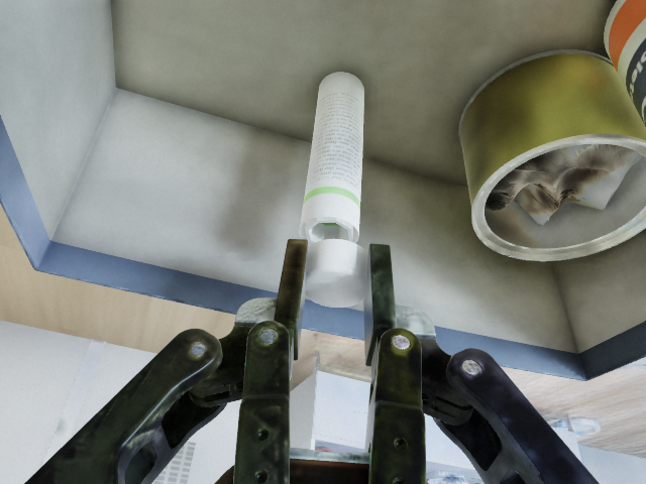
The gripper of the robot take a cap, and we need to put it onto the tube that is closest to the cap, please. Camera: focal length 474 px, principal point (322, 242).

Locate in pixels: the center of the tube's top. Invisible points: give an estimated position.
(328, 235)
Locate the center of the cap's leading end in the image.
(336, 260)
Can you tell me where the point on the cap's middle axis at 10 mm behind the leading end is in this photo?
(335, 281)
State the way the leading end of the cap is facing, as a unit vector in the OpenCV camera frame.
[0.08, -0.74, 0.67]
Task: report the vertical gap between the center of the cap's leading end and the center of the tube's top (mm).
15
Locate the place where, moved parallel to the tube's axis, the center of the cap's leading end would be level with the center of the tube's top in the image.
(338, 228)
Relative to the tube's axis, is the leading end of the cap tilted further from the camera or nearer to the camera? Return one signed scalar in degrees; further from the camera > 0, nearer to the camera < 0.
5.2
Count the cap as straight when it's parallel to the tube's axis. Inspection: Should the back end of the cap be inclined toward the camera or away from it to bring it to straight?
The back end should be inclined 5.2° away from the camera.
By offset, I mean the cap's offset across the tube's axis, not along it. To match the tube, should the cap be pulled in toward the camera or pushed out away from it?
Pushed out
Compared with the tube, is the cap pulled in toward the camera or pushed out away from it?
Pulled in
